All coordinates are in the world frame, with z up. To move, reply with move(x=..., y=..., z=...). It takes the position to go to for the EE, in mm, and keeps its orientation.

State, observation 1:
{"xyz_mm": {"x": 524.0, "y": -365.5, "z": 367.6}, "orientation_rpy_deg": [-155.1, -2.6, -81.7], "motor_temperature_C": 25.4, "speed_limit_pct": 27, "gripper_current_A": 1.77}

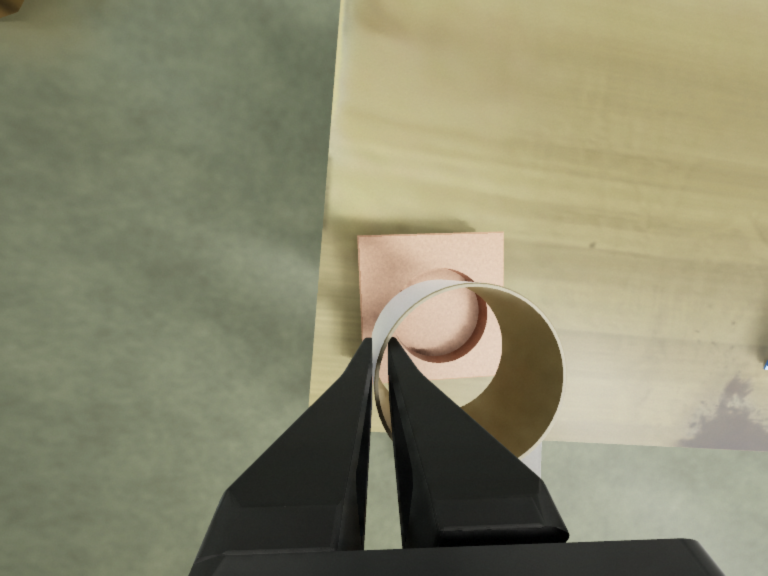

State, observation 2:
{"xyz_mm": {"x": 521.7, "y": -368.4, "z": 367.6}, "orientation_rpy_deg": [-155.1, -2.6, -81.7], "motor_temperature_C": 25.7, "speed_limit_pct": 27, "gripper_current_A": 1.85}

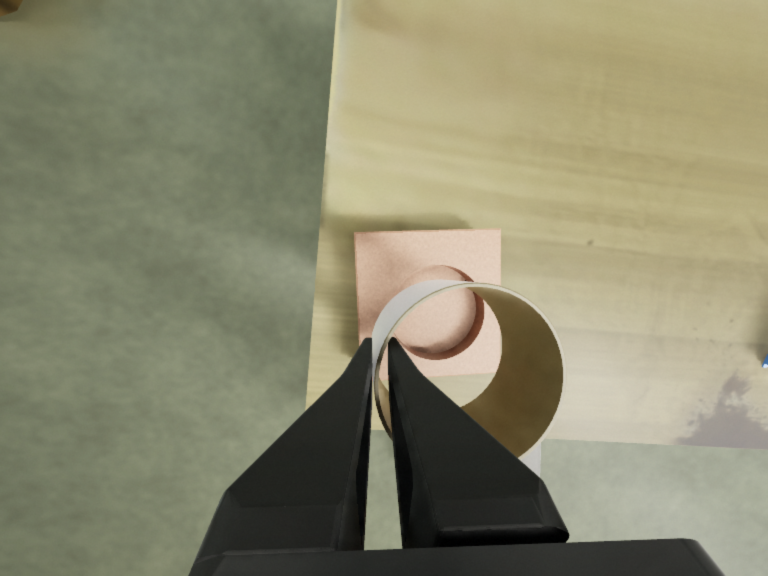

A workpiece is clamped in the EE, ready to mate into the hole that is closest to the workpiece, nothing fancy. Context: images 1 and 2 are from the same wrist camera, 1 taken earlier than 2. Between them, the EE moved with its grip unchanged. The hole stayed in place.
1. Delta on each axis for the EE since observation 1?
{"x": -2.3, "y": -2.9, "z": 0.0}
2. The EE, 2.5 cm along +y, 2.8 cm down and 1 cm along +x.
move(x=531.7, y=-343.4, z=339.6)
